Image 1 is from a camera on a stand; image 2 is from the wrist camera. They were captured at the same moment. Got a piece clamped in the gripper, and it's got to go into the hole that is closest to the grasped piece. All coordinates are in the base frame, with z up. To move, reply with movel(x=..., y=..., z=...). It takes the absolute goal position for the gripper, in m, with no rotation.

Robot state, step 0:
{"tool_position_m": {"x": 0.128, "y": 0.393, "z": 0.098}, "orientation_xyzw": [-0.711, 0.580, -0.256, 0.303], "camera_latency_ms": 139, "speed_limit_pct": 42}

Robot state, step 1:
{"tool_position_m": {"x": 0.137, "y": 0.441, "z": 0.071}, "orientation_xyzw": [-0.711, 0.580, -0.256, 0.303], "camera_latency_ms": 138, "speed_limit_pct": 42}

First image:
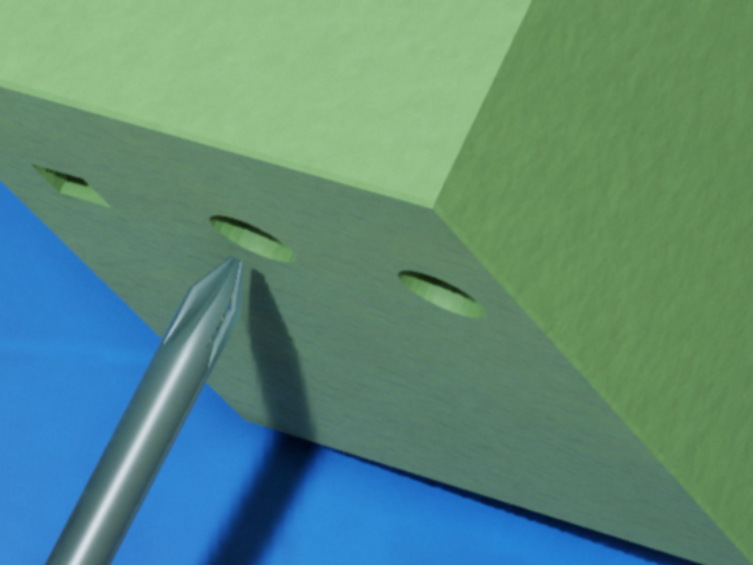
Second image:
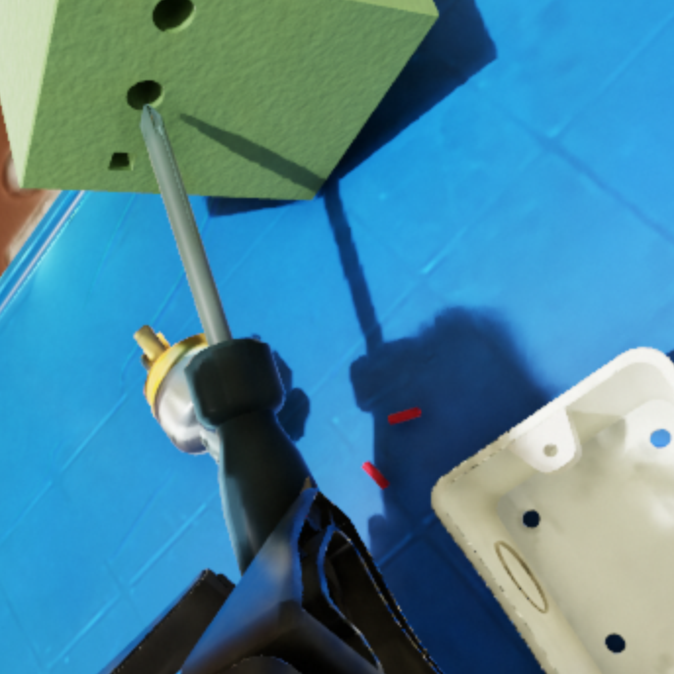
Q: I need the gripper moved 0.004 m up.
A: movel(x=0.137, y=0.441, z=0.075)
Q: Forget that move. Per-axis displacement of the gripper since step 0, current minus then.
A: {"x": 0.009, "y": 0.048, "z": -0.027}
